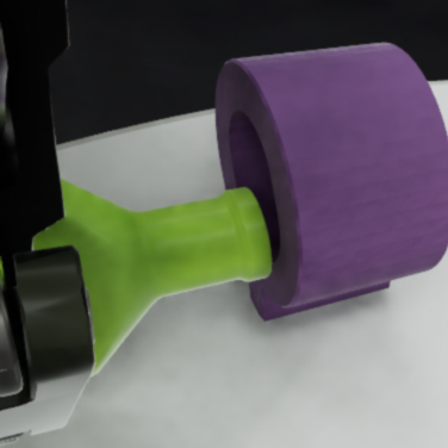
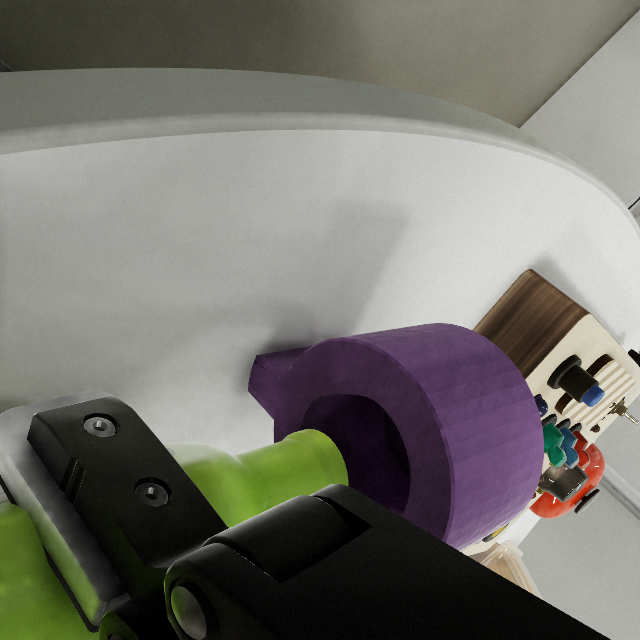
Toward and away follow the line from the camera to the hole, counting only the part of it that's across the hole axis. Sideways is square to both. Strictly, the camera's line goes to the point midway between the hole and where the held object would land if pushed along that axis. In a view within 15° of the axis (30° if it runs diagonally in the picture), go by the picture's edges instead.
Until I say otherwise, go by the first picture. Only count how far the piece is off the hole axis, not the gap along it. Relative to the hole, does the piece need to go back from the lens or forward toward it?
Back from the lens, 1.3 mm.
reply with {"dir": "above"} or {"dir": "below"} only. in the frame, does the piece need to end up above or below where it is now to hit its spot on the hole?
{"dir": "above"}
